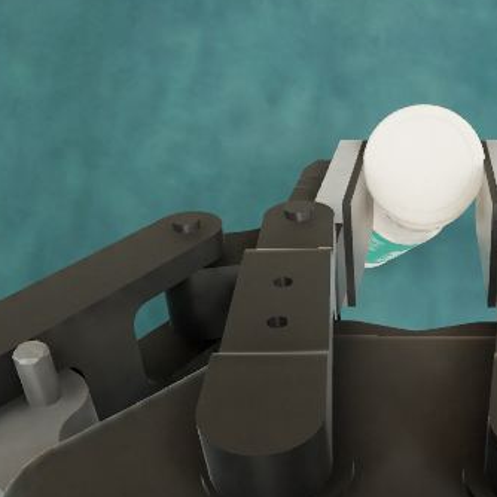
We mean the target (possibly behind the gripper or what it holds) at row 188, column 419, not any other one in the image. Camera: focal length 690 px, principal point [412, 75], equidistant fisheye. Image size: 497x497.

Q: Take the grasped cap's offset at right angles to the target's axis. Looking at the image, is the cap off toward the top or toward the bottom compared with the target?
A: It's off toward the top of the image.
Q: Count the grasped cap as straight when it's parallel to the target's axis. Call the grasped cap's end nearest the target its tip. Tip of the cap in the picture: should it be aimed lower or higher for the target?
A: lower
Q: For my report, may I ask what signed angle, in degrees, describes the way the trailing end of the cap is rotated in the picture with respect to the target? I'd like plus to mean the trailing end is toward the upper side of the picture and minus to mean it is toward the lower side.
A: -6.6°
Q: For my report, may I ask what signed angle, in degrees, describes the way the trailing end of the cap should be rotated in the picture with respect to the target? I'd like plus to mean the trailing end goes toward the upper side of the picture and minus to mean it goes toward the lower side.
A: +6.6°
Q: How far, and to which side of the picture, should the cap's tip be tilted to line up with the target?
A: 13.5° to the left
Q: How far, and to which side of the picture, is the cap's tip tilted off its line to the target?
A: 13.5° to the right
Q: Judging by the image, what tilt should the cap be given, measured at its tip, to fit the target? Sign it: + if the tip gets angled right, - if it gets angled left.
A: -13.5°
